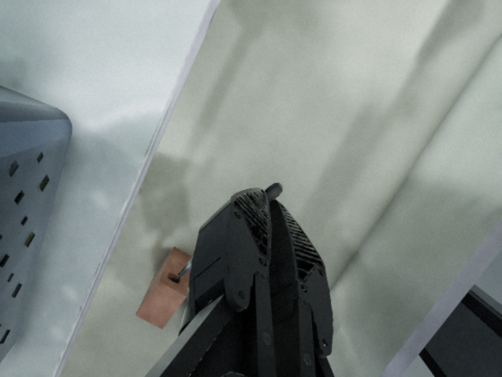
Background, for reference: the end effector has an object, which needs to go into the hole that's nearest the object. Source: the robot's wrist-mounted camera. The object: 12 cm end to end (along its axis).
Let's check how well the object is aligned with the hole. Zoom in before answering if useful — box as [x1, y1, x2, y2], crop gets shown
[130, 220, 230, 320]
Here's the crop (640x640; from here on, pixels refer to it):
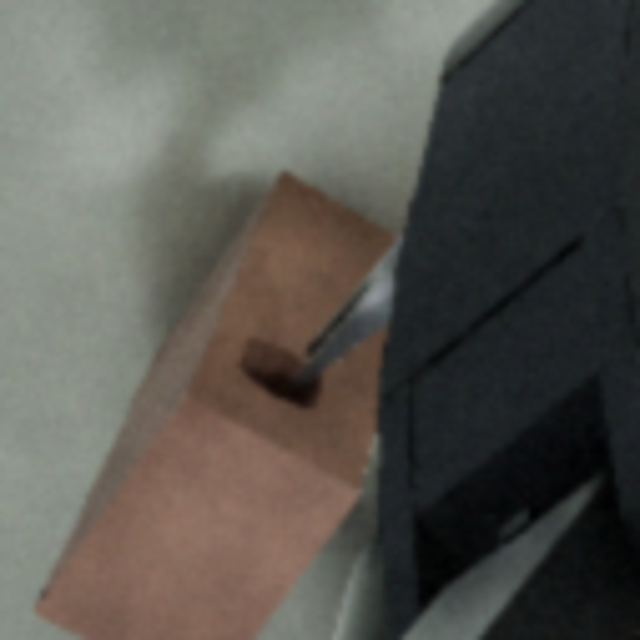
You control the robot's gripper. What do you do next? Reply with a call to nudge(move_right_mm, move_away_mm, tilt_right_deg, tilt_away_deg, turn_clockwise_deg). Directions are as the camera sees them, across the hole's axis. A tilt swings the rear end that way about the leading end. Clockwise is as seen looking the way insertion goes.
nudge(-1.6, 0.4, -9, 15, 0)
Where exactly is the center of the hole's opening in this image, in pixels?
(281, 372)
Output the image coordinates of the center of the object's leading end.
(301, 367)
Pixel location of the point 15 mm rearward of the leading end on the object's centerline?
(368, 307)
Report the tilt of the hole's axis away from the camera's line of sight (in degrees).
57 degrees
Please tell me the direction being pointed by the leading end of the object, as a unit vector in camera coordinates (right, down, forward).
[-0.66, 0.61, 0.44]
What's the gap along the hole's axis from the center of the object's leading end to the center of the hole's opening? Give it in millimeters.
2.5 mm
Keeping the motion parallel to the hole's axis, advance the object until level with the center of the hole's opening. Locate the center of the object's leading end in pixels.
(290, 381)
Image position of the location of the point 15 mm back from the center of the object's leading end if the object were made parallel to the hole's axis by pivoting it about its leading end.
(364, 279)
